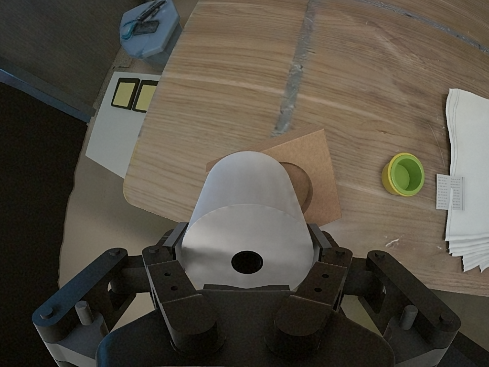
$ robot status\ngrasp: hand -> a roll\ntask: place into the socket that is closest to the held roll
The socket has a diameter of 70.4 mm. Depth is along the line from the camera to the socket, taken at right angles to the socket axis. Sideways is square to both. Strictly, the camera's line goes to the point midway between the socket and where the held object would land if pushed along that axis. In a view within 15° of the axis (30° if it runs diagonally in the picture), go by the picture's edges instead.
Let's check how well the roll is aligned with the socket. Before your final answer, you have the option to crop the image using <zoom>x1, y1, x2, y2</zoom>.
<zoom>150, 90, 380, 320</zoom>
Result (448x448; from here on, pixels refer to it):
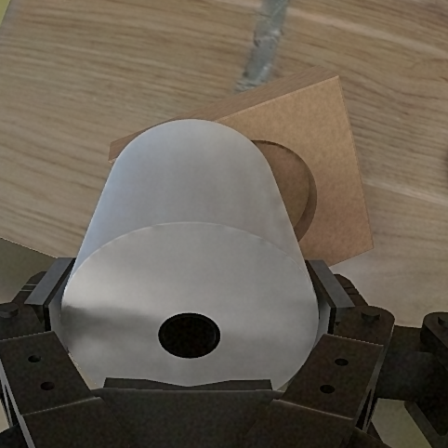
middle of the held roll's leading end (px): (191, 200)
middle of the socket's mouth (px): (249, 208)
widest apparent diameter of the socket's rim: 144 px
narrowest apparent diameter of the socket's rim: 124 px
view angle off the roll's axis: 26°
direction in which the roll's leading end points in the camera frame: [0.02, -0.41, 0.91]
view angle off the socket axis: 30°
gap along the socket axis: 28.0 mm
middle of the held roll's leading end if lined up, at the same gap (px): (262, 237)
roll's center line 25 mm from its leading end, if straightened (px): (198, 231)
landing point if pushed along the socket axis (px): (184, 173)
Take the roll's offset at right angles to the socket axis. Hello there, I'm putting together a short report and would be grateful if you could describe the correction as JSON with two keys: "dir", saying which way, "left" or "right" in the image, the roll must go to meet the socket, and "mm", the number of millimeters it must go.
{"dir": "right", "mm": 22.8}
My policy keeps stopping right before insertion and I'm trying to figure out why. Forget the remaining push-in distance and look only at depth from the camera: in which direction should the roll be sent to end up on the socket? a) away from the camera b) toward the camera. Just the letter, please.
a
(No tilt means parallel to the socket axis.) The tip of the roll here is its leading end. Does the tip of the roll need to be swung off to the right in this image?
No.
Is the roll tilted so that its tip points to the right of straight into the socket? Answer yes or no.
yes
